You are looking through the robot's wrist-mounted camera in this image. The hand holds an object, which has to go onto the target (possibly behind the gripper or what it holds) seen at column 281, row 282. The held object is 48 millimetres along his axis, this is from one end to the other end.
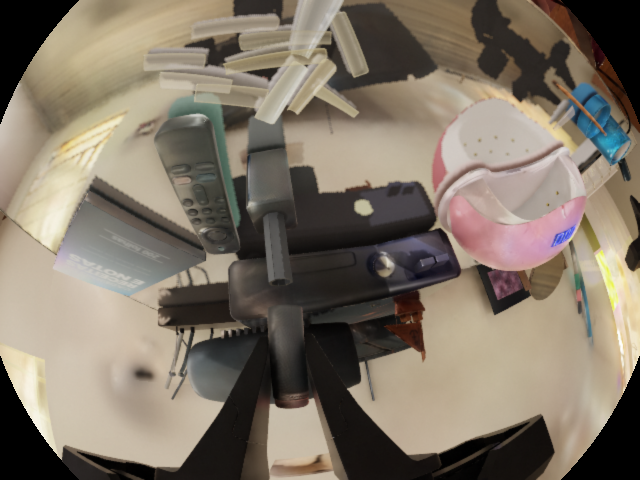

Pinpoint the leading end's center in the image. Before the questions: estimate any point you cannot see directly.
(284, 308)
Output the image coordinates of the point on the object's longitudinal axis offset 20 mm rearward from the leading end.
(287, 349)
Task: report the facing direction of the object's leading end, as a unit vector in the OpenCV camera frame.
[-0.10, -0.87, 0.48]
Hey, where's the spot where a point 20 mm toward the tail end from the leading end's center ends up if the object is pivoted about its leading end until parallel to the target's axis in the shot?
(290, 349)
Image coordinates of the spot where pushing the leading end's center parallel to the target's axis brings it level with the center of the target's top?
(280, 281)
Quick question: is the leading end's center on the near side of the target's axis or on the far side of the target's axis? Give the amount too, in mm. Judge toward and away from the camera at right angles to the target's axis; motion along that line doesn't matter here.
1.9 mm to the near side
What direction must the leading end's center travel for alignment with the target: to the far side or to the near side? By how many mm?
1.9 mm to the far side
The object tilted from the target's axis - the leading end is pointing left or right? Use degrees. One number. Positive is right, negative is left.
+5
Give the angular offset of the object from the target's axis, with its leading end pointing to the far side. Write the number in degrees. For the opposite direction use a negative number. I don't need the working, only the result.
0
